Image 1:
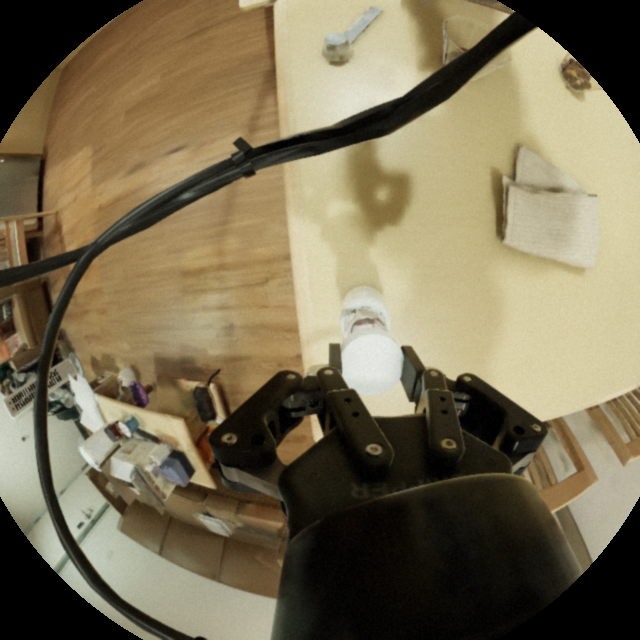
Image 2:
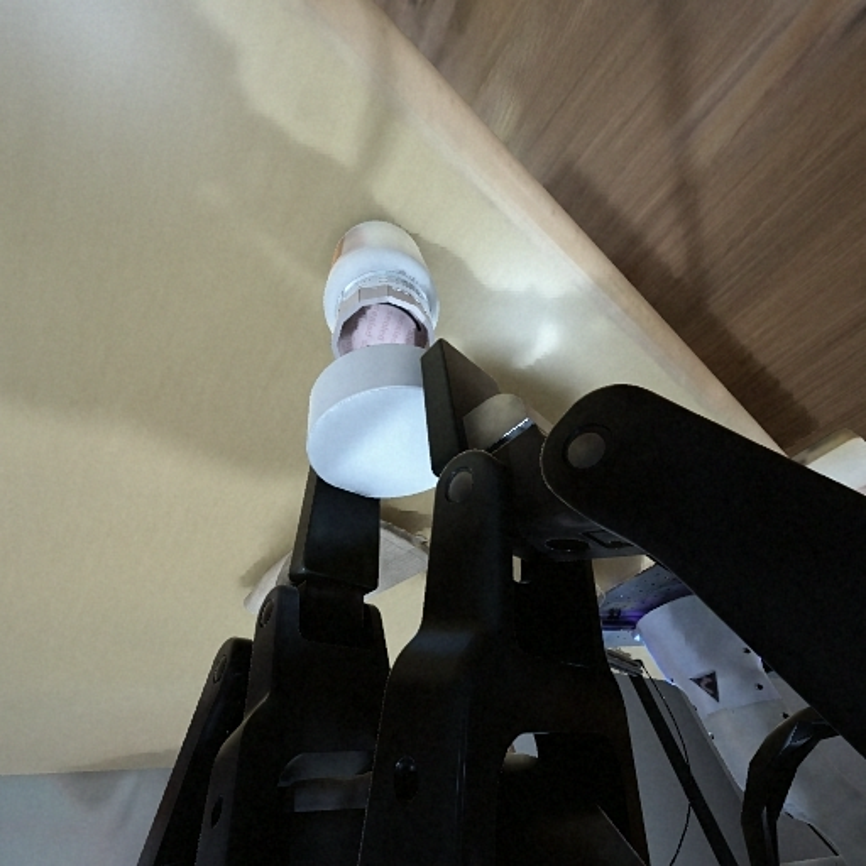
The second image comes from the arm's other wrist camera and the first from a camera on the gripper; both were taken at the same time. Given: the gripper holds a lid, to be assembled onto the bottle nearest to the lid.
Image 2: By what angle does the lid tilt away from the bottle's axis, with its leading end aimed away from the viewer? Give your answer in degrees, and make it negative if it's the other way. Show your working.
If it were straight, the lid would be seen about 36° from end-on
It's seen about 44° from end-on
Its rear end leans 44 - 36 = 8° away from the viewer, so its leading end points toward the viewer
Answer: -8

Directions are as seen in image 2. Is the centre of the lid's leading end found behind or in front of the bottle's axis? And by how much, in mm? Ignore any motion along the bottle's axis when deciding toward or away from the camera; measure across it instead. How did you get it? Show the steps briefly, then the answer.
Image 2: leading end at [389, 407], bottle at [385, 349]
Image 1: leading end at [368, 357], bottle at [367, 337]
Let g be the gap along the axis, d the offset away from image 2's camera, and s the offset to the right in image 2
s ≈ -0.2 mm
In image 2 it looks 16.7 mm out along the axis: 0.45 g + 0.89 d = 16.7
In image 1 it looks 14.4 mm out along the axis: 0.38 g - 0.51 d - 0.77 s = 14.4
Solving: g = 37.3 mm, d = -0.1 mm
Answer: 0.1 mm in front
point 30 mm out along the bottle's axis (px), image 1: [368, 352]
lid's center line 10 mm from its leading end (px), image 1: [370, 362]
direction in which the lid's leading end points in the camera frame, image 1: [0.06, -0.22, 0.97]
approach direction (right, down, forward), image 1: [0.14, -0.32, 0.94]
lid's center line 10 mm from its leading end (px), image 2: [393, 433]
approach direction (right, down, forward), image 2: [-0.14, -0.64, 0.76]
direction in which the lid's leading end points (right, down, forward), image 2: [-0.17, -0.73, 0.66]
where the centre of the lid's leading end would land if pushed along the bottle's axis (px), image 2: [384, 348]
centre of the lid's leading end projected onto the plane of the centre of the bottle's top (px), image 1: [367, 337]

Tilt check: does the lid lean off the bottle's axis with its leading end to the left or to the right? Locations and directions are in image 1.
left

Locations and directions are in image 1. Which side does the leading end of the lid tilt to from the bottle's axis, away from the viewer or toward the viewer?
away

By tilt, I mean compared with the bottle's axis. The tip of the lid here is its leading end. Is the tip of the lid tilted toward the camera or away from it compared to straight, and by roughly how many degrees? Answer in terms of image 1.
Away from the camera, 5°
